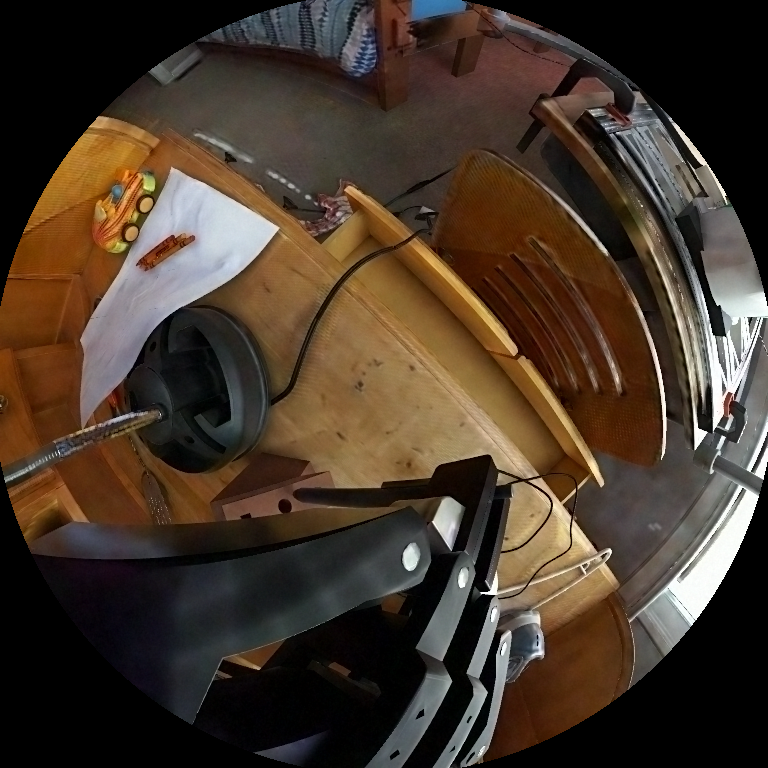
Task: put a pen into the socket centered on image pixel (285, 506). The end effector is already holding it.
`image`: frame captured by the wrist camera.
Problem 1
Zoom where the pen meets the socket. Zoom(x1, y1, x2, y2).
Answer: zoom(250, 440, 350, 540)
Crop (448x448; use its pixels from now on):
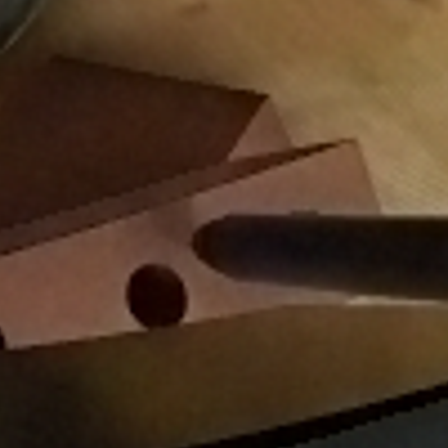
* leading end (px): (198, 243)
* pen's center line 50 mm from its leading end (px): (397, 257)
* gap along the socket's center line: 3 mm
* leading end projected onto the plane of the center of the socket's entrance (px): (190, 243)
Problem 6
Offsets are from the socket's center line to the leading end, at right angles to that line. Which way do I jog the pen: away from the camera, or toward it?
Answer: toward
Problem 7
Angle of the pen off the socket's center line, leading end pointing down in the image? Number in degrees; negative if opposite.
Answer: -4
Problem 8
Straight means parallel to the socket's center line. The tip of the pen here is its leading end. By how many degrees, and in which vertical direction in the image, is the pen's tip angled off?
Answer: 4° up
